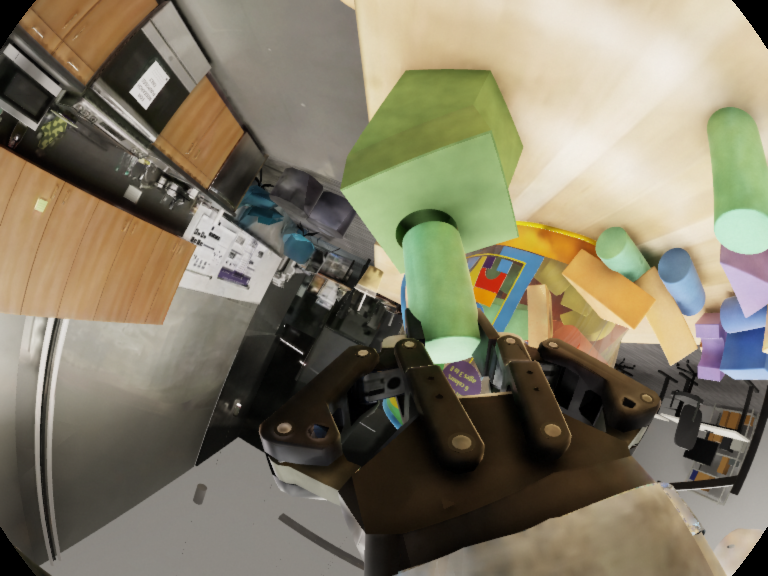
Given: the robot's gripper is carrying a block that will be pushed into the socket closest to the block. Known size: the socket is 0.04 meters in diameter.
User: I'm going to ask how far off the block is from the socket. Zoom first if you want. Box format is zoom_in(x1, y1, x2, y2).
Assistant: zoom_in(350, 210, 550, 410)
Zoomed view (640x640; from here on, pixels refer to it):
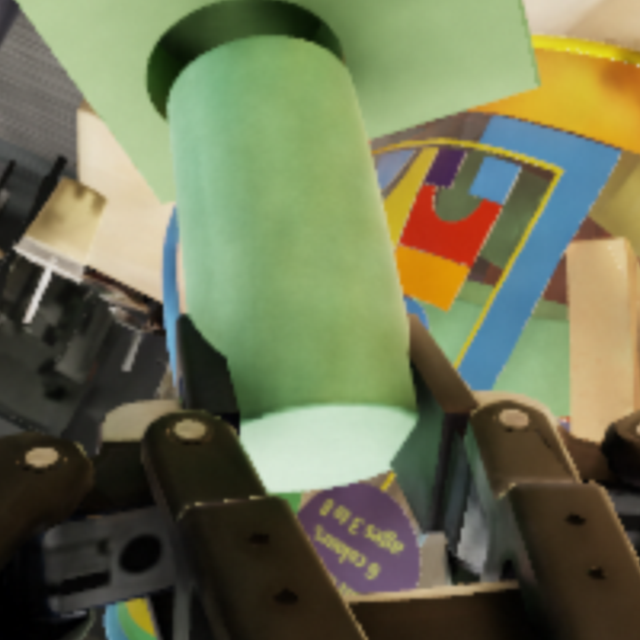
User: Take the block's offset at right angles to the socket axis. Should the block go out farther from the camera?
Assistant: No
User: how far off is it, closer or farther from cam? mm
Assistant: farther, 2.1 mm
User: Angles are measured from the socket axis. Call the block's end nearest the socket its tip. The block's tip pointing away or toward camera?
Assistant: toward
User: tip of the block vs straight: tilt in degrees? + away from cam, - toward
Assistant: -5°
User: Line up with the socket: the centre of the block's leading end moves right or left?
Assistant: Left
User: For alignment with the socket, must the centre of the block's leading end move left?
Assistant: Yes
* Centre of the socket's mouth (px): (246, 77)
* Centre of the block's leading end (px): (260, 100)
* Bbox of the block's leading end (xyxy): [167, 32, 353, 159]
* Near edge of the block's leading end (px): (251, 33)
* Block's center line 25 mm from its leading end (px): (276, 203)
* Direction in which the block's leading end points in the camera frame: [-0.02, -0.83, 0.55]
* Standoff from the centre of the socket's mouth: 0.0050 m
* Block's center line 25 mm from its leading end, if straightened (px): (274, 196)
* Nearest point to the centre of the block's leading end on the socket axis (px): (248, 94)
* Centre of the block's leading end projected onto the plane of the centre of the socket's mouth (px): (258, 83)
